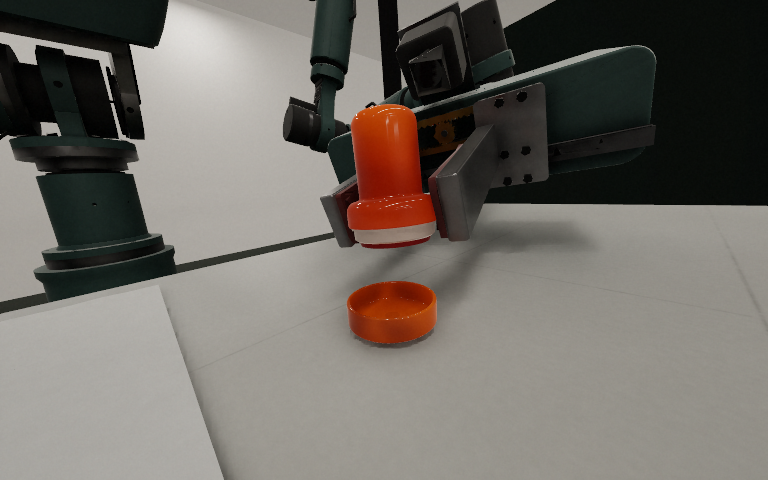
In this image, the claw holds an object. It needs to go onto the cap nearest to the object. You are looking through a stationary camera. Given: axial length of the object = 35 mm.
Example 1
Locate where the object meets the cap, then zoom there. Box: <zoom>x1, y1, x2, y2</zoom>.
<zoom>240, 60, 580, 400</zoom>
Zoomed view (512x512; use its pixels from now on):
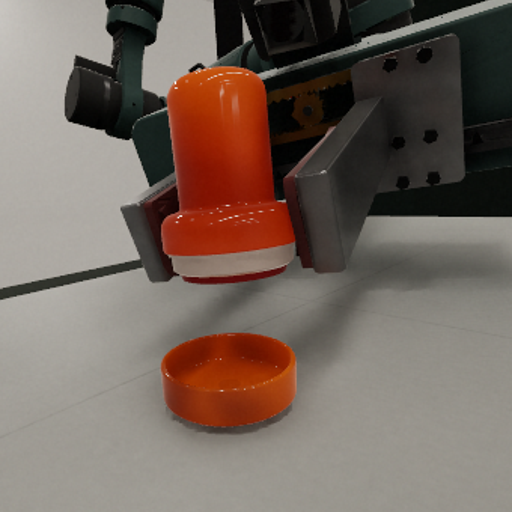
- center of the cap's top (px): (227, 356)
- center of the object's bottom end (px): (234, 272)
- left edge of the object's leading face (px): (177, 278)
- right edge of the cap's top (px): (295, 352)
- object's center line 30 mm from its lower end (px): (217, 109)
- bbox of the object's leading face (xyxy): [177, 262, 291, 285]
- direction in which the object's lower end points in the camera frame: [0.11, 0.98, 0.17]
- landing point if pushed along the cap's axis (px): (238, 345)

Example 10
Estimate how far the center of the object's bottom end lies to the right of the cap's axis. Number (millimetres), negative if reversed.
+2.3

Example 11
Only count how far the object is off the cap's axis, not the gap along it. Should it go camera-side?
Yes.

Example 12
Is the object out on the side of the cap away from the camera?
Yes

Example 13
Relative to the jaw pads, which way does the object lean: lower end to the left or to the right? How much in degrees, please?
left, 2.5°

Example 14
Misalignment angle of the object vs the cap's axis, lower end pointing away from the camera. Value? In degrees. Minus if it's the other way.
-2.6

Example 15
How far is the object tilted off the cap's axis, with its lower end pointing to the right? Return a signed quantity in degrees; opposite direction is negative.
+2.1

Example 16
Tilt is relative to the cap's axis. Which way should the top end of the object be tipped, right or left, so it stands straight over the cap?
It should be tipped right.
